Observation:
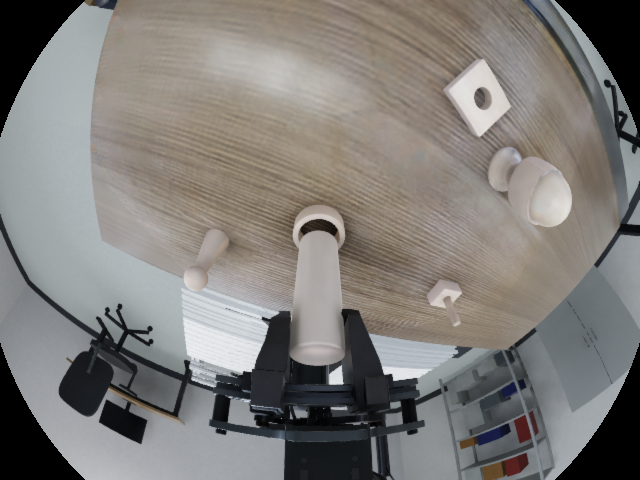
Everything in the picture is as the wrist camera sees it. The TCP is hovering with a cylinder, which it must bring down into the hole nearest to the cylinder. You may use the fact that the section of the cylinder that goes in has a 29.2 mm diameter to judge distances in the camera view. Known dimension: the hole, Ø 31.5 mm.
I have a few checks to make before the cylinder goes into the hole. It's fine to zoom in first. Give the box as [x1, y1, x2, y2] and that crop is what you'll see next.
[190, 210, 420, 440]
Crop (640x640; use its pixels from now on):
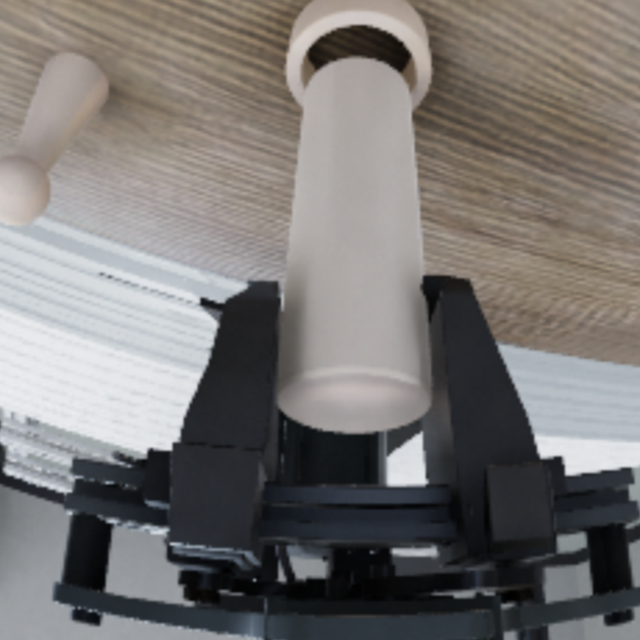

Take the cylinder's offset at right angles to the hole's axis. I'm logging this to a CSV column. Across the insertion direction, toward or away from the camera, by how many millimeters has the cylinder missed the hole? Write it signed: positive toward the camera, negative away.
-5.6

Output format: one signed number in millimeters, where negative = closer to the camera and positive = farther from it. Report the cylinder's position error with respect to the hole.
5.6
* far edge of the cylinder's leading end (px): (356, 137)
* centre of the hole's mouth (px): (358, 75)

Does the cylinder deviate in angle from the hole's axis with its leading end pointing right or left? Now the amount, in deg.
0°
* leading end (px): (357, 99)

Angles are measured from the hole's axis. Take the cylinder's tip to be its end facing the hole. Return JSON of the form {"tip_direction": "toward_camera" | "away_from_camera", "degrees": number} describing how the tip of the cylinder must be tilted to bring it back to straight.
{"tip_direction": "away_from_camera", "degrees": 2}
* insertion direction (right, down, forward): [0.01, -0.59, 0.81]
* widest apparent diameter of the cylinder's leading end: 105 px
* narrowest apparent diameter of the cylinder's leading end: 81 px
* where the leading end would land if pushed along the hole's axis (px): (357, 91)
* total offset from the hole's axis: 5.6 mm
